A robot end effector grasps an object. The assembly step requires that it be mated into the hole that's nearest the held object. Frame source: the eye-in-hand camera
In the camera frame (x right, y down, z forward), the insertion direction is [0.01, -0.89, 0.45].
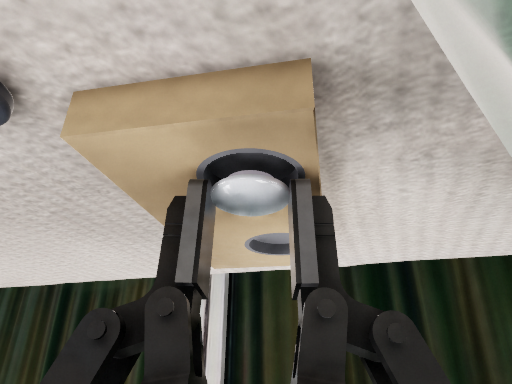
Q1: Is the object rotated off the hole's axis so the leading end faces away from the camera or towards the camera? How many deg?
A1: Away, 2°
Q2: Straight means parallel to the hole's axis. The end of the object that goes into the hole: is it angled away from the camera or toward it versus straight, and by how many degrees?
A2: Away from the camera, 2°
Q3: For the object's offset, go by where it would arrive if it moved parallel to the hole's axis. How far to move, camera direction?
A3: 3.4 mm toward the camera.
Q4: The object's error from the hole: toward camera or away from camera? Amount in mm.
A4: Away from camera, 3.4 mm.
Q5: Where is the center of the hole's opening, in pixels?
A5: [250, 178]
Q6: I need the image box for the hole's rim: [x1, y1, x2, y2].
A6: [203, 152, 297, 198]
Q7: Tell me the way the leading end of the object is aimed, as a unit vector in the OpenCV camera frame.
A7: [0.01, -0.88, 0.48]
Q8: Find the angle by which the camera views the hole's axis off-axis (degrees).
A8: 61°
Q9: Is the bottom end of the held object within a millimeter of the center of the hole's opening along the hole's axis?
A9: Yes
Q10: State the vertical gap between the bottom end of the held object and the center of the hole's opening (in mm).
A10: 0.5 mm
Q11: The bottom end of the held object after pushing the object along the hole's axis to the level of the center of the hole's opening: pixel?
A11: [250, 182]
